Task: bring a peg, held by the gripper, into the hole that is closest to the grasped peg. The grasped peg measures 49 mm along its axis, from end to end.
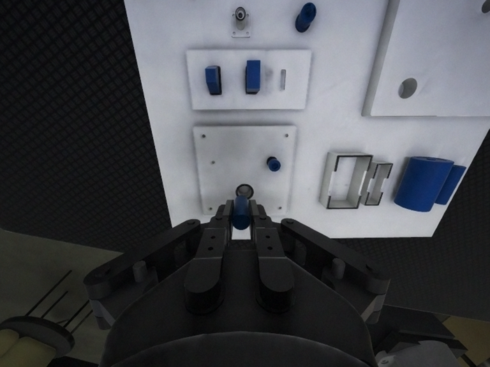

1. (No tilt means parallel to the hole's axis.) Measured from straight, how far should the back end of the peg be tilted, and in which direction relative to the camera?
6°, away from the camera

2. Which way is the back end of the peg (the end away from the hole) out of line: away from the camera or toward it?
Toward it

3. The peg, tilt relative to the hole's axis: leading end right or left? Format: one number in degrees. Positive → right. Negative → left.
0

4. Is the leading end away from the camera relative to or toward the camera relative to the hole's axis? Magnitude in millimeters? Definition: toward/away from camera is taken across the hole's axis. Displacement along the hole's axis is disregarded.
5.4 mm away

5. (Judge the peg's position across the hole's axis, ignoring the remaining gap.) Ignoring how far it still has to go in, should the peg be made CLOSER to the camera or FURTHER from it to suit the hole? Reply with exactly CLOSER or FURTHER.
CLOSER
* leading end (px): (241,201)
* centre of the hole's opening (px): (244,192)
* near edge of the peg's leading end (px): (241,195)
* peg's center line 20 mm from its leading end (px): (241,208)
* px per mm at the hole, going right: 0.8
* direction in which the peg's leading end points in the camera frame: [-0.02, -0.26, 0.97]

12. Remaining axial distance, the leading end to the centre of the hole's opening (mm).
Unclear from this far: about 5 to 25 mm. A closer look would help.
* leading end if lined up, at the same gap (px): (244,197)
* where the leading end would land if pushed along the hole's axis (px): (241,196)
